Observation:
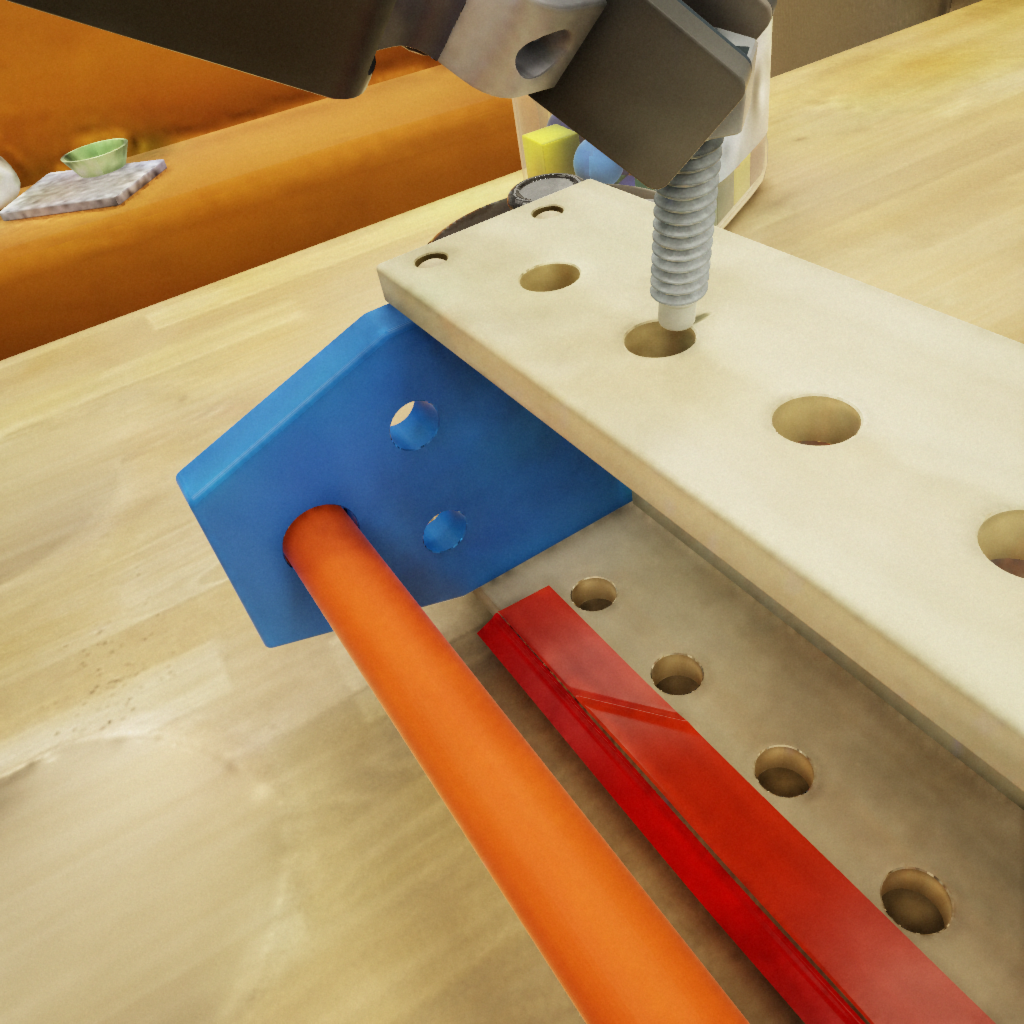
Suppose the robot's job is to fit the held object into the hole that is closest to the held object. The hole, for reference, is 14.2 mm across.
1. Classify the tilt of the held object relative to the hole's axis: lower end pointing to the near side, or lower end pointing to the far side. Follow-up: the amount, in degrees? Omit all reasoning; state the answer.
8 degrees to the far side

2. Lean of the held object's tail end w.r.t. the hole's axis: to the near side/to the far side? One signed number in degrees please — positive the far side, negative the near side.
-8

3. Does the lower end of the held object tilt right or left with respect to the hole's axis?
Left

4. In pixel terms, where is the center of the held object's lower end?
[676, 320]

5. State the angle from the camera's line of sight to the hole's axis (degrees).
60

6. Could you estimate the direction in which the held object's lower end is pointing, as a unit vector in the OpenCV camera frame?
[0.09, 0.64, 0.76]

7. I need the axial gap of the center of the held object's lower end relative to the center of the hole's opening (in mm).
3.4

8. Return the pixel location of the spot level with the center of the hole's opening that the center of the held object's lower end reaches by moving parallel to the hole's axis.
[676, 336]

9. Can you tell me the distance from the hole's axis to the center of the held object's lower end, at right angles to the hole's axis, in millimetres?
3.4
